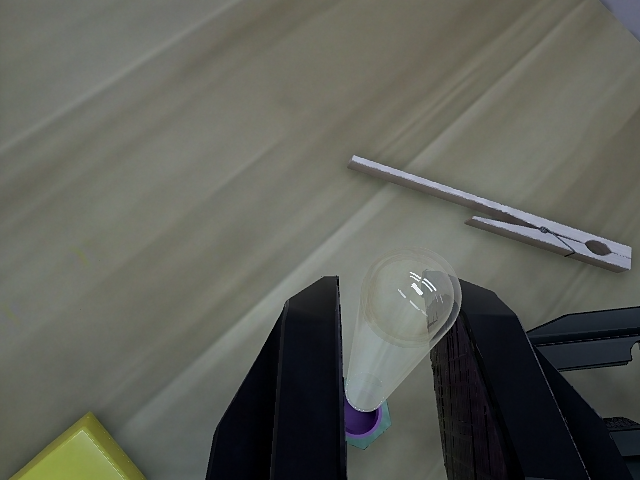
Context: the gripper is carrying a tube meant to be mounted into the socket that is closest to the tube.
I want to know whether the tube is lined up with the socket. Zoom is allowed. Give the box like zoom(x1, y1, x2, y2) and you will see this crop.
zoom(290, 350, 420, 480)
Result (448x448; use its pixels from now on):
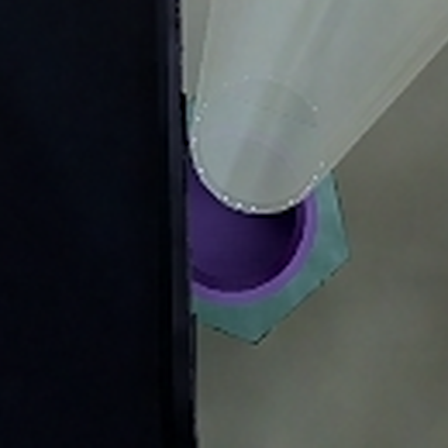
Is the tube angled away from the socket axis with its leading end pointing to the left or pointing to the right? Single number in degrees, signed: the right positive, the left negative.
-2
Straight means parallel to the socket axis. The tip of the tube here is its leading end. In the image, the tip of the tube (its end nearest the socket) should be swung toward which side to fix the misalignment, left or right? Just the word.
right
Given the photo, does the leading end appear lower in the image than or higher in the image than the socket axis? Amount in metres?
0.0074 m higher
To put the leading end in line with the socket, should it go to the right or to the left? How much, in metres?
0.0033 m left
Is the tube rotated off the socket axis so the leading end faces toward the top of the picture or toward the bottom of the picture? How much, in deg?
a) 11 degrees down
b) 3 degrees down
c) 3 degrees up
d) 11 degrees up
b
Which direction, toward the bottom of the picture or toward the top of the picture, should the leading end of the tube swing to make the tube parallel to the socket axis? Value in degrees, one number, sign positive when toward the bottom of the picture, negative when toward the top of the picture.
-3
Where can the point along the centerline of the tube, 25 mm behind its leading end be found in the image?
(271, 117)
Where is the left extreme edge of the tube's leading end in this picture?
(189, 141)
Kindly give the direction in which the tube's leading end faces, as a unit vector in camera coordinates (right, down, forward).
[0.03, 0.34, 0.94]
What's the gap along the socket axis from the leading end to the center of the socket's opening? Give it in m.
Hard to tell when looking along the axis: about 0.0000 to 0.0170 m. A look from the side would settle it.
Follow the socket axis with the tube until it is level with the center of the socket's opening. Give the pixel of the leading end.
(259, 142)
